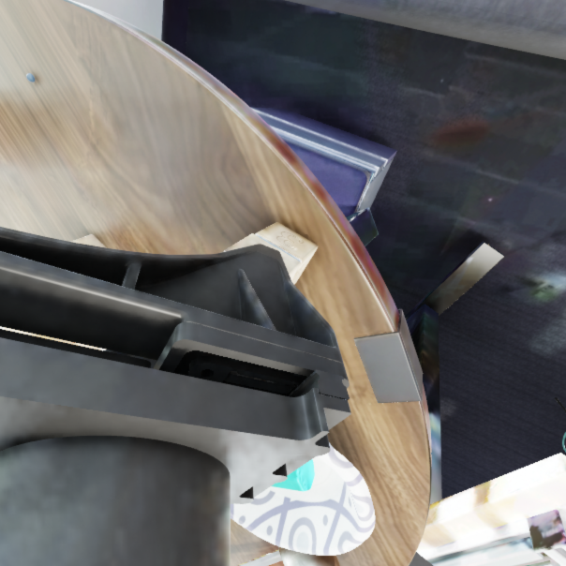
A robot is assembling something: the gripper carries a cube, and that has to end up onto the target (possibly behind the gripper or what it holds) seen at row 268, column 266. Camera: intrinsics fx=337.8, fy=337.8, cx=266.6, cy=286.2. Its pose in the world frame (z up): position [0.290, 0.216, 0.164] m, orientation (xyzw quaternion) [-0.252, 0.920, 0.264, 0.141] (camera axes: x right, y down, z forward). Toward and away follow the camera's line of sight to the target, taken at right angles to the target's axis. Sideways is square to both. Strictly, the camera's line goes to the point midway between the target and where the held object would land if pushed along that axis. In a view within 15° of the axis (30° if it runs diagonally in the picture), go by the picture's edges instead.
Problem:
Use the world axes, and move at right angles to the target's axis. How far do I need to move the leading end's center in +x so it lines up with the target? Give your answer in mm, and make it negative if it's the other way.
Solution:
-0.2
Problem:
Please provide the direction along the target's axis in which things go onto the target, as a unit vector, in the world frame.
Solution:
[0.00, 0.00, -1.00]
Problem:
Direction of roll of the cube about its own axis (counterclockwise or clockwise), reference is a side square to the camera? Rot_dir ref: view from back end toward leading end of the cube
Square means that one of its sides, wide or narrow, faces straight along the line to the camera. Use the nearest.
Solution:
Counterclockwise
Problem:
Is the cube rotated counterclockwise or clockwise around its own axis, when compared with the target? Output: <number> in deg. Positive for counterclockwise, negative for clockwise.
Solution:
1
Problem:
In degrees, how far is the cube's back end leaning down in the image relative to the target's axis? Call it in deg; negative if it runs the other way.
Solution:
1
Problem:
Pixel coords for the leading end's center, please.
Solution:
(266, 268)
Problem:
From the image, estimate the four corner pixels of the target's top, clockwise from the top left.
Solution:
(255, 233), (300, 261), (277, 301), (236, 275)
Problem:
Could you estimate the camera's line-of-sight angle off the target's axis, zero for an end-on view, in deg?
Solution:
33
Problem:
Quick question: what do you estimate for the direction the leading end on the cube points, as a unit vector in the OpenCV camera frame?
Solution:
[0.39, -0.44, 0.81]
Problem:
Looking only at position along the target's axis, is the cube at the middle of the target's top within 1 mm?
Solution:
Yes
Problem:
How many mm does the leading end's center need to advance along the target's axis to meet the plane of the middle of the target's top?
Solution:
0.6 mm
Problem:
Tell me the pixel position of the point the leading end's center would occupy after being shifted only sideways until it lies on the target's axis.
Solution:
(266, 269)
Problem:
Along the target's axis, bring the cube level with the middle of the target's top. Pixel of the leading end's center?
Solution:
(266, 268)
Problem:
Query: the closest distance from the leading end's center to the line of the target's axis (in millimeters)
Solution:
0.3
